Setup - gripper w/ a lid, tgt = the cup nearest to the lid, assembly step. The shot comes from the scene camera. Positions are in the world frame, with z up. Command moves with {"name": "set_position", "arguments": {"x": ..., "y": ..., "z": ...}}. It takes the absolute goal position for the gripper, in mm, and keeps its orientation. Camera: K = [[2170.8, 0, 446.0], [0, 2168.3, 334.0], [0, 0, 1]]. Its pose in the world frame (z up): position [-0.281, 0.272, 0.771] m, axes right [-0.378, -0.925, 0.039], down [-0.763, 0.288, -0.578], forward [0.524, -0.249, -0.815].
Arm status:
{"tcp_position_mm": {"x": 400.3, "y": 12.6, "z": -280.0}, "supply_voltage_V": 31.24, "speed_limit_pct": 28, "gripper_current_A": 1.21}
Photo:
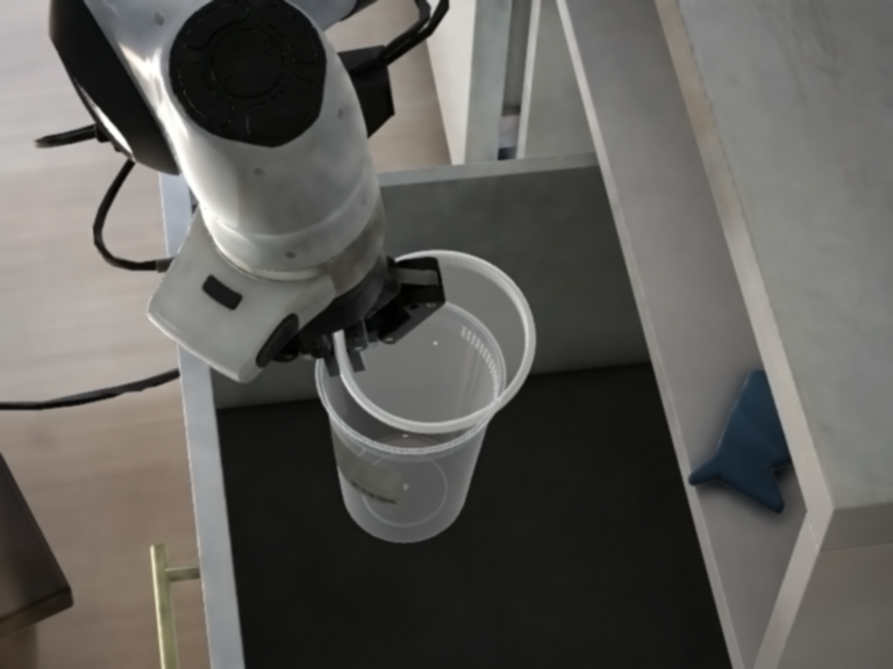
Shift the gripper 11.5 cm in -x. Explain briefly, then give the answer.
Now at {"x": 400.3, "y": 12.6, "z": -280.0}
Move by {"x": -115.0, "y": 0.0, "z": 0.0}
x: 400.3 - 115.0 = 285.3
y: 12.6 + 0.0 = 12.6
z: -280.0 + 0.0 = -280.0
So: {"name": "set_position", "arguments": {"x": 285.3, "y": 12.6, "z": -280.0}}
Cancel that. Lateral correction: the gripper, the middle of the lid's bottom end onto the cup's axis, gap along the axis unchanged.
{"name": "set_position", "arguments": {"x": 413.7, "y": 21.7, "z": -280.0}}
